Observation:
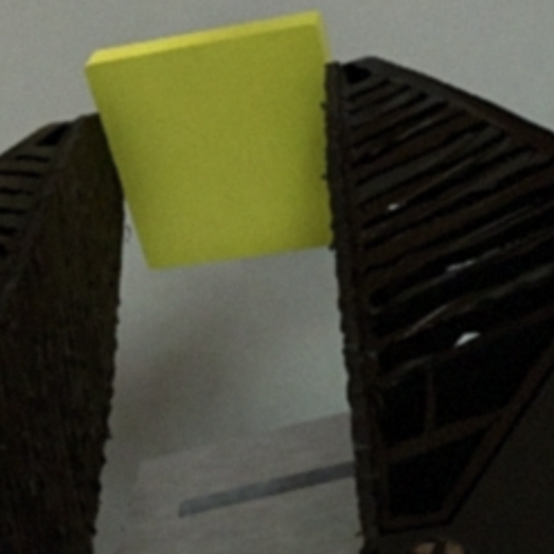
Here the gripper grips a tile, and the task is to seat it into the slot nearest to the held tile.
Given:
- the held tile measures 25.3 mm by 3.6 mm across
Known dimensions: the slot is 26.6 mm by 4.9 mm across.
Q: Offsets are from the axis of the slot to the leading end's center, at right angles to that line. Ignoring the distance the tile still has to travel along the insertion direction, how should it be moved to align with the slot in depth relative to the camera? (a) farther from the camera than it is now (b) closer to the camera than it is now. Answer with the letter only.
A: b
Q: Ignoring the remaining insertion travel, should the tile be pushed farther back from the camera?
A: No.
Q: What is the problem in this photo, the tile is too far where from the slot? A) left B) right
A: B
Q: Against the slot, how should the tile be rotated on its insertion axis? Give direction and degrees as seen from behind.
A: Anticlockwise 12°
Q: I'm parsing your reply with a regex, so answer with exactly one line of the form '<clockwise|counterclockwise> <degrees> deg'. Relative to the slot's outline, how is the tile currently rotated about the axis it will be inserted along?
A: clockwise 12 deg
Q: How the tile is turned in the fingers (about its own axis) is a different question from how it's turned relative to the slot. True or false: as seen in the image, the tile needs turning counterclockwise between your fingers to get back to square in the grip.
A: True
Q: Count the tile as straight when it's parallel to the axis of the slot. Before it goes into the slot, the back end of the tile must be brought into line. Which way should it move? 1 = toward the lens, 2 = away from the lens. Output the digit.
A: 2
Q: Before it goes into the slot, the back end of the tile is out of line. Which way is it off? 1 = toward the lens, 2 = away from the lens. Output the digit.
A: 1
